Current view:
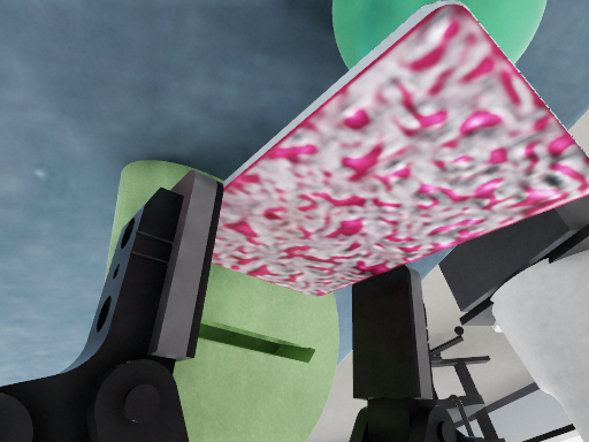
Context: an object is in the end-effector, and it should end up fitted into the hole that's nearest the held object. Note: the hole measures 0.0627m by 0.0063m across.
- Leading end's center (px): [249, 270]
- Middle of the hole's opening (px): [262, 343]
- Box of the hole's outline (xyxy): [192, 321, 315, 361]
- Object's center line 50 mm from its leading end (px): [369, 204]
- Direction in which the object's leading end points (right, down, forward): [-0.64, 0.39, 0.66]
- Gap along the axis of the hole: 21 mm
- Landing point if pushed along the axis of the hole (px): [211, 271]
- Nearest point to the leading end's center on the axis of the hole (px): [301, 349]
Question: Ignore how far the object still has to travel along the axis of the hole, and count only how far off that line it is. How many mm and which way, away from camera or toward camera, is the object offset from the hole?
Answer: 27 mm toward the camera.
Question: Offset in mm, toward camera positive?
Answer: 27 mm
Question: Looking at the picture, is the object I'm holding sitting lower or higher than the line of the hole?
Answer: higher
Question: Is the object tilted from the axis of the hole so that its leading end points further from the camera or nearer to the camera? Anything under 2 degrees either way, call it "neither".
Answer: Further
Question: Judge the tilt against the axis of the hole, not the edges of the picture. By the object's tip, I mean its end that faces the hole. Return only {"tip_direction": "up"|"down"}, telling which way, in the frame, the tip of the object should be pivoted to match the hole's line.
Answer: {"tip_direction": "up"}
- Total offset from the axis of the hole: 36 mm
